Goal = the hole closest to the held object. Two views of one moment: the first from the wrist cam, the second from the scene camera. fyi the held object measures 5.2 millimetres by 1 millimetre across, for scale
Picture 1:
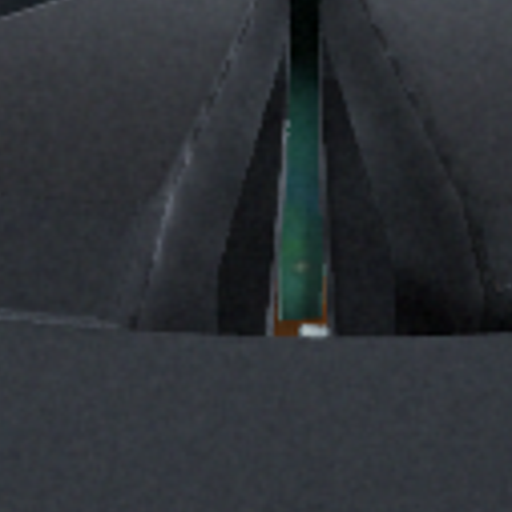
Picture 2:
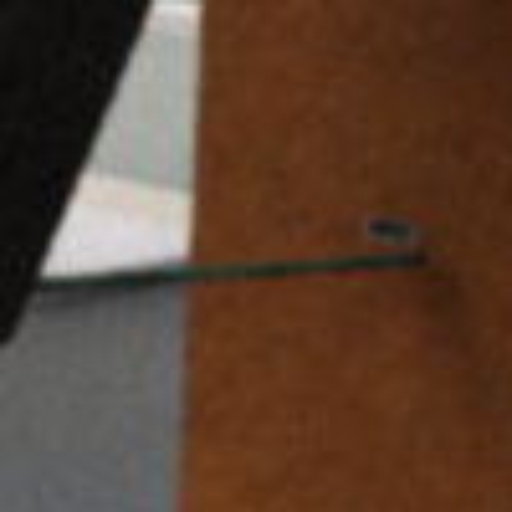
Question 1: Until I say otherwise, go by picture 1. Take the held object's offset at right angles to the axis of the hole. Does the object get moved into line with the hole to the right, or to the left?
right

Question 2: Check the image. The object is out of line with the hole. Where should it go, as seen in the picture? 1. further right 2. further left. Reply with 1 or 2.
1

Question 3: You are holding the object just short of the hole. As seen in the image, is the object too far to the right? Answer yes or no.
No

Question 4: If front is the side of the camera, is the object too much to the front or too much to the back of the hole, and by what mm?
Too much to the back, 2.0 mm.

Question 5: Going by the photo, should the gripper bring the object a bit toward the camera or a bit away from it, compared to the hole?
A bit toward the camera, 2.0 mm.

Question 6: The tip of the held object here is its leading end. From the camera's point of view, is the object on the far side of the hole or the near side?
The far side

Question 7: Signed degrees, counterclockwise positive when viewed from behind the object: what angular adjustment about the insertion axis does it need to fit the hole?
-11

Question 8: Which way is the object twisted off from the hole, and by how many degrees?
Counterclockwise, 11°
